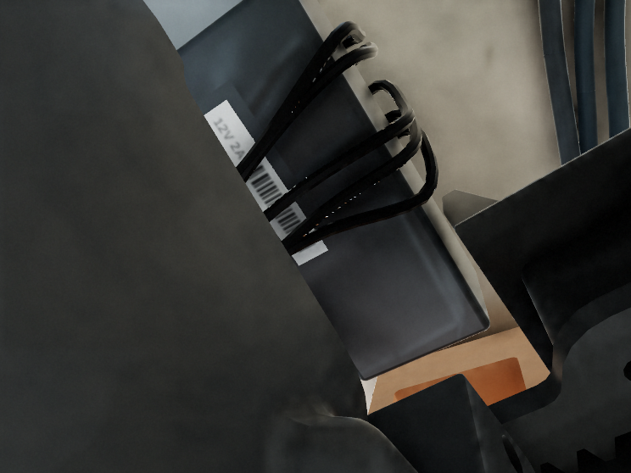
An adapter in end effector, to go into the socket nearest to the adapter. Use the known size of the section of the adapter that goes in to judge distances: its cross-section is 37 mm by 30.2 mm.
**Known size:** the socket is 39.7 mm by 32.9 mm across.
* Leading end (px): [422, 326]
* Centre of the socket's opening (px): [454, 402]
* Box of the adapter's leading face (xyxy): [362, 272, 494, 386]
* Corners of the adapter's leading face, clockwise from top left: [368, 323], [477, 272], [494, 330], [362, 386]
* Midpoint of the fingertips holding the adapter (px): [376, 257]
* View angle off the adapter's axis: 60.3°
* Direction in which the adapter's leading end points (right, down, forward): [0.54, 0.79, 0.29]
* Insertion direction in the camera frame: [0.41, 0.90, 0.15]
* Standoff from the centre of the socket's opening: 24 mm
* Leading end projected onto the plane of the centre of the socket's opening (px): [455, 402]

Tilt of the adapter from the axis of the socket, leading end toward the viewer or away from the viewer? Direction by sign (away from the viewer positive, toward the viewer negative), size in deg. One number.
9.2

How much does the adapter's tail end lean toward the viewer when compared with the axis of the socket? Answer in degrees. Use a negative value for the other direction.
9.2

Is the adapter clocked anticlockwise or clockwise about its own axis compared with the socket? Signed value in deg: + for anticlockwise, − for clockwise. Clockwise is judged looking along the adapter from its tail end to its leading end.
0.3

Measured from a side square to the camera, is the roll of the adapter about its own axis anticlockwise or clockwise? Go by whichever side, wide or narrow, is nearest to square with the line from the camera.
Clockwise

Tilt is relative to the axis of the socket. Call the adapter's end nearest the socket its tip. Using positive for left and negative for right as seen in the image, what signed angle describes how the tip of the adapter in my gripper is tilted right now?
-8.4°

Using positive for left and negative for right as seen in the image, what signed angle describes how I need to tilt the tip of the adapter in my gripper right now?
8.4°
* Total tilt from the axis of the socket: 12.5°
